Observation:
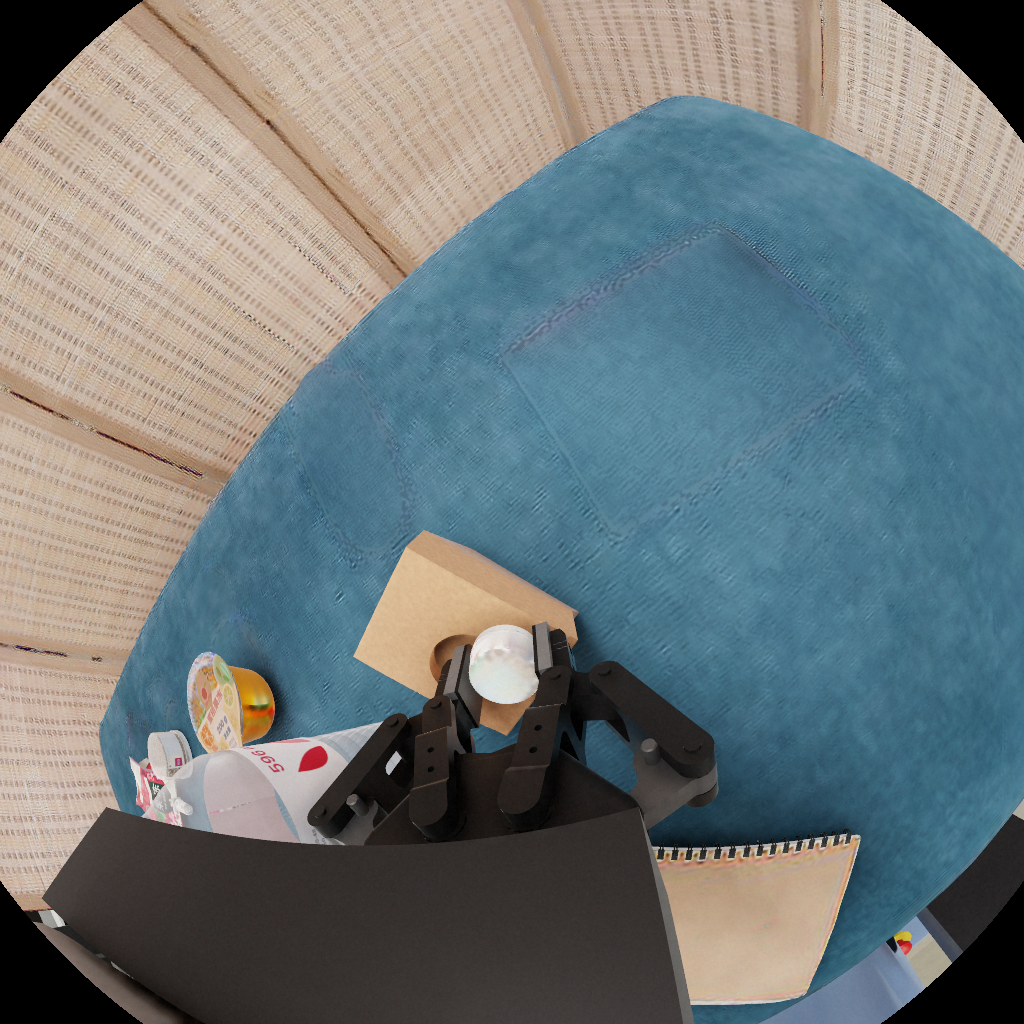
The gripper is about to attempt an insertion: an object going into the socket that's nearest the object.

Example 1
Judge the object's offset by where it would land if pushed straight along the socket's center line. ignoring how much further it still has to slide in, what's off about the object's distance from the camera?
it's too close
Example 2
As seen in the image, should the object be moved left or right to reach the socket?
Left
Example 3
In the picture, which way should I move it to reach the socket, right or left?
left
